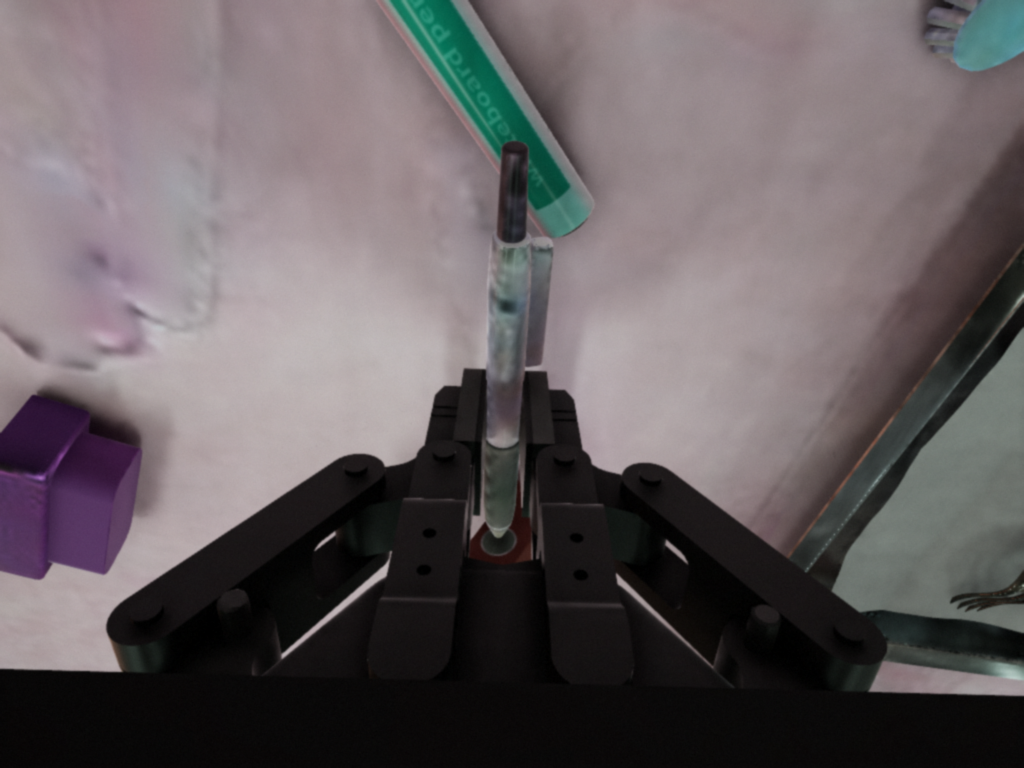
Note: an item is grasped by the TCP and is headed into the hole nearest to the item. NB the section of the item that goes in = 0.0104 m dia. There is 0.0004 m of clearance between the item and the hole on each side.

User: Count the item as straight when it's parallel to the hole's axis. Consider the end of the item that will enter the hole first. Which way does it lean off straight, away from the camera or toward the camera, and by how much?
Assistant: Away from the camera, 9°

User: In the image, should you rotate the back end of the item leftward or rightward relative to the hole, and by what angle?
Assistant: Leftward, 7°

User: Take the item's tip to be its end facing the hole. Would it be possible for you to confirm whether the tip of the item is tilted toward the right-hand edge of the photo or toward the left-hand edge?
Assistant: It is tilted toward the left-hand edge.

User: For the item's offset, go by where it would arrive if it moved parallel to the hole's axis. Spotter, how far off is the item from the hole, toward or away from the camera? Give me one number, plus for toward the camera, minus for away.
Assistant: +0.7 mm
